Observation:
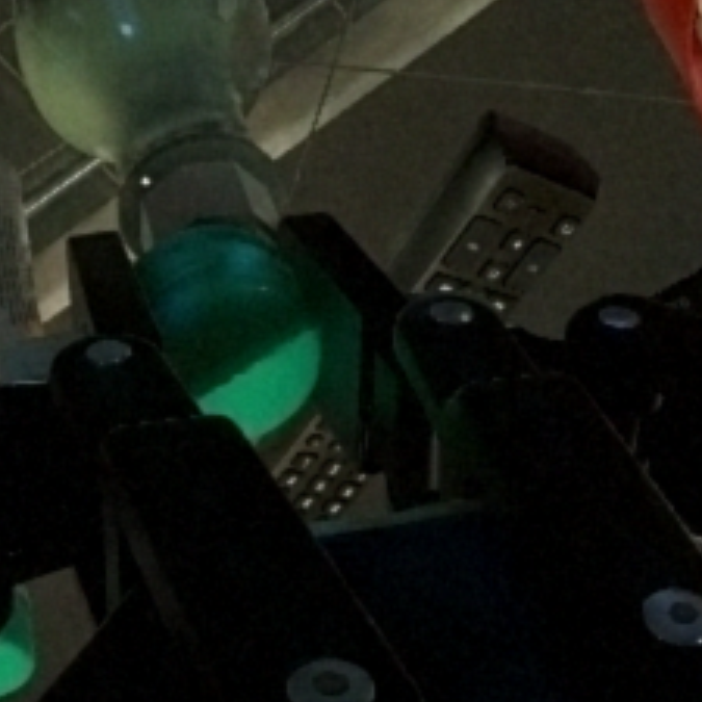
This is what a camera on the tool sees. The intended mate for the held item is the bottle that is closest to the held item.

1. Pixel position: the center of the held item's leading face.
(205, 307)
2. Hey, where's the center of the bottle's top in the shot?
(221, 268)
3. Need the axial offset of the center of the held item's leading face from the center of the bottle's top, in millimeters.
6.5
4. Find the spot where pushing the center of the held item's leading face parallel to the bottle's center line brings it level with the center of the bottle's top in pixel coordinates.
(197, 277)
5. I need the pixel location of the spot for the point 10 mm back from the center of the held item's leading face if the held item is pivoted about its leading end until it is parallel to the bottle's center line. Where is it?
(220, 355)
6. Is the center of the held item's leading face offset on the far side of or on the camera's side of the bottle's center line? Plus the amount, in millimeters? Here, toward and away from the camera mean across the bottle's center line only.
0.3 mm to the far side
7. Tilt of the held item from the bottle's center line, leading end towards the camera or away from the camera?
away
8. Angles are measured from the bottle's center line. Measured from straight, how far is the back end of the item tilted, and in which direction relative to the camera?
12°, toward the camera
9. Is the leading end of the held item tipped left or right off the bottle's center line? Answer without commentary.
left
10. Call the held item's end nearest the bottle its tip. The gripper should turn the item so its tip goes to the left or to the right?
So the tip goes to the right.
